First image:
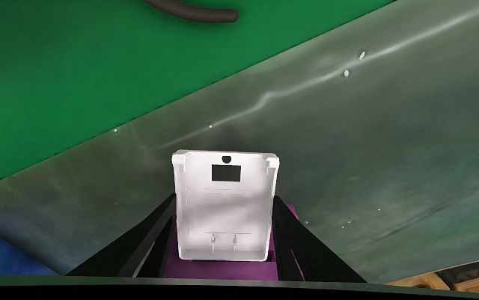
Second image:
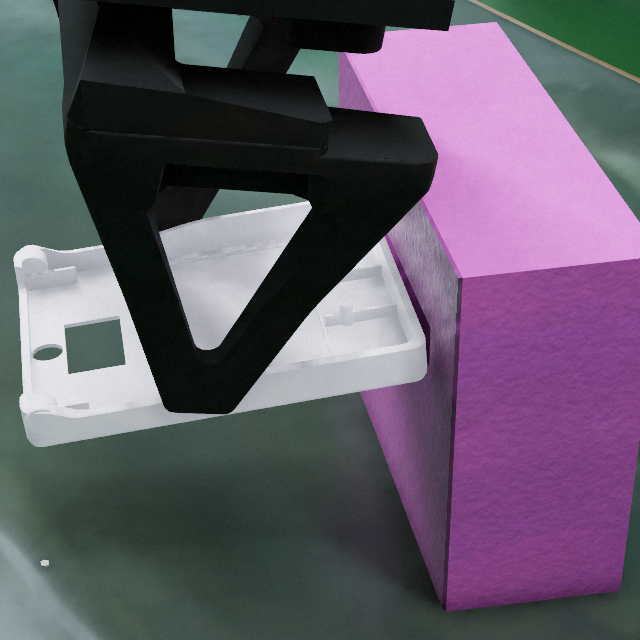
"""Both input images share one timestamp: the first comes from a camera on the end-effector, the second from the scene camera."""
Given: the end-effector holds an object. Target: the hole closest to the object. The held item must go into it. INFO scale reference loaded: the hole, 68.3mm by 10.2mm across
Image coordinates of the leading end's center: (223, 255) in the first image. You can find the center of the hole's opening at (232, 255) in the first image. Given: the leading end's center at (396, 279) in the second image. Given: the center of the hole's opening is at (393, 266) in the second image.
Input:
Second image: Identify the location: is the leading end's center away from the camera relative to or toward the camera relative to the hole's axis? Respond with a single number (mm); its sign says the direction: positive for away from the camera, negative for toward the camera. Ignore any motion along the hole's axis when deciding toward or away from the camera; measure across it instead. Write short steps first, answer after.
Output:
The second image: leading end at (396, 279), hole at (393, 266)
The first image: leading end at (223, 255), hole at (232, 255)
Let g be the gap along the axis, d the offset away from the second image's camera, and s the offset downward in the second image
s ≈ 3.0 mm
In the second image it looks -0.4 mm out along the axis: 0.98 g + 0.21 d = -0.4
In the first image it looks -6.9 mm across the axis (right is positive): 0.84 d - 0.55 s = -6.9
Solving: g = 0.9 mm, d = -6.2 mm
=> -6.2
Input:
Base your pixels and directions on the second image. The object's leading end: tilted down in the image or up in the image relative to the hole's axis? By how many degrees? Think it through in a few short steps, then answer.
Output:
Leading end at (396, 279)
50 mm back along its center line: (182, 315)
If it were straight, that would be at (181, 303)
The difference has a component of 12.5 px down in the image
At about 4.41 px/mm, that's 12.5 / 4.41 = 2.8 mm
Its tail end leans asin(2.8 / 50) = 3° that way, so its leading end points up in the image
=> Up, 3°
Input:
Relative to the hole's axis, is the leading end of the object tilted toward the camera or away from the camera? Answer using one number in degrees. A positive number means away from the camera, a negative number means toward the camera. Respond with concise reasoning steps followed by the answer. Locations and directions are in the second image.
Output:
If it were straight, the object would be seen about 78° from end-on
It's seen about 82° from end-on
Its tail end leans 82 - 78 = 4° away from the camera, so its leading end points toward the camera
=> -4
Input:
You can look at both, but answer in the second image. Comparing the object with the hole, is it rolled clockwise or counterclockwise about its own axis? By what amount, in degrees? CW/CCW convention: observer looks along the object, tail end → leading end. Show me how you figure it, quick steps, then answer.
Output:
Across its leading end, its midline runs from (395, 262) to (397, 296)
Matched to the hole, that would run from (395, 261) to (397, 296)
So it's rolled about 0°
=> 0°
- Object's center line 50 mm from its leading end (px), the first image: (225, 202)
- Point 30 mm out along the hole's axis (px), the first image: (232, 227)
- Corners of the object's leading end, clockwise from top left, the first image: (183, 249), (264, 251), (265, 261), (180, 260)
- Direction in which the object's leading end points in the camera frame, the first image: [-0.05, 0.94, 0.35]
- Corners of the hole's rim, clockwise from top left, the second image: (362, 178), (430, 328), (429, 366), (362, 214)
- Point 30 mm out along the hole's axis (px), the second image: (267, 280)
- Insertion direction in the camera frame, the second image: [0.98, -0.11, 0.16]
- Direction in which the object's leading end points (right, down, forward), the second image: [0.98, -0.17, 0.10]
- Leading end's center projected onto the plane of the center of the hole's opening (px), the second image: (400, 278)
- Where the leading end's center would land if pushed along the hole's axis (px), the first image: (223, 256)
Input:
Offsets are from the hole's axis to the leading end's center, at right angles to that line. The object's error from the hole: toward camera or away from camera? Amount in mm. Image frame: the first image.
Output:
Toward camera, 0.7 mm.
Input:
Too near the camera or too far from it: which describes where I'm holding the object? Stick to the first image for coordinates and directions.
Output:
Too near the camera.
